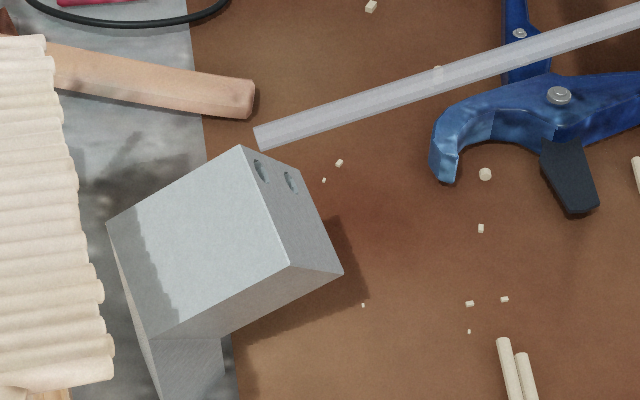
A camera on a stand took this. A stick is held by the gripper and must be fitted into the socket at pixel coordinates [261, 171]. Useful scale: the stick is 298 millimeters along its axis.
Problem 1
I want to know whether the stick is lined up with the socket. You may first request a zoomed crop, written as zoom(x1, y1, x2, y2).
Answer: zoom(180, 40, 370, 230)
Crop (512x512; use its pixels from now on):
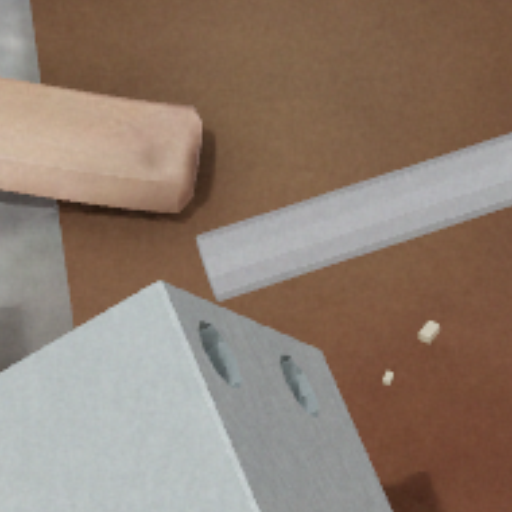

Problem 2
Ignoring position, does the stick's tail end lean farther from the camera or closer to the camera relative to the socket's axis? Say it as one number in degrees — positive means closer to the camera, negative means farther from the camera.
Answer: -16

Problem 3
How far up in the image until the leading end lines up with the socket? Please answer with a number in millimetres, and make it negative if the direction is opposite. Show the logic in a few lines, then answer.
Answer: Leading end at [206, 269], socket at [220, 354]
Gap along the axis ≈ 1.3 mm
Pushed straight in, it lands at [196, 275]
Its miss has a component of 81.0 px up in the image
Scale that way ≈ 9.76 px/mm
Offset = 81.0 / 9.76 = 8.3 mm
Answer: -8.3

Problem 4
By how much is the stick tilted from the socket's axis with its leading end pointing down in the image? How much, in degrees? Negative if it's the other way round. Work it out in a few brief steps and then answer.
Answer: Leading end at [206, 269]
20 mm back along its center line: [389, 209]
If it were straight, that would be at [368, 174]
The difference has a component of 39.8 px down in the image
At about 9.76 px/mm, that's 39.8 / 9.76 = 4.1 mm
Its tail end leans asin(4.1 / 20) = 12° that way, so its leading end points up in the image
Answer: -12

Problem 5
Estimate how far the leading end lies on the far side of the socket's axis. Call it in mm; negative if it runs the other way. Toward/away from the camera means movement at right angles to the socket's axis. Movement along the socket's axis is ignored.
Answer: 6.5

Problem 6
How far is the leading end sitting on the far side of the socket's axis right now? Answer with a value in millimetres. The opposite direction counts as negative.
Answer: 6.5
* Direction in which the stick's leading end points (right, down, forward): [-0.95, 0.31, -0.02]
